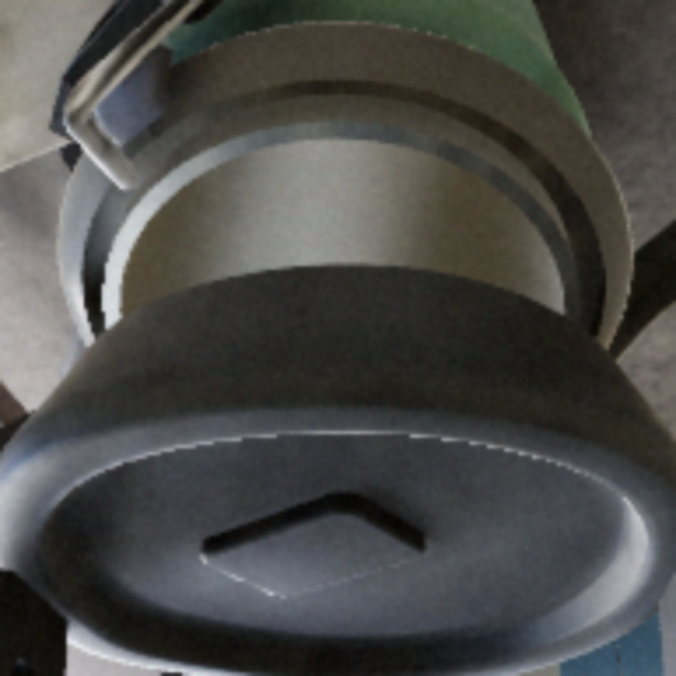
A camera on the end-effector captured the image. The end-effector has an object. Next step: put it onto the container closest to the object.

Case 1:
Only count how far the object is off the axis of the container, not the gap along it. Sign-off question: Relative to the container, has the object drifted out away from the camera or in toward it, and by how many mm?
Out away from the camera, 4 mm
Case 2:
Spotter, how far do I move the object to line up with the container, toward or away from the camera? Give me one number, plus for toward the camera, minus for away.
+4 mm
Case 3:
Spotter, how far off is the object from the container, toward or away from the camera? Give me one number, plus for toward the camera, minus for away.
-4 mm
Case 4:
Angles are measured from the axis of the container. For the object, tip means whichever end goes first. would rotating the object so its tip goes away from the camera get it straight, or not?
yes
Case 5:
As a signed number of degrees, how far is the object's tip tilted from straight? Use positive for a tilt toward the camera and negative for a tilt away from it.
+9°
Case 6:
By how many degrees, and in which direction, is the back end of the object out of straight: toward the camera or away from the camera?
9°, away from the camera
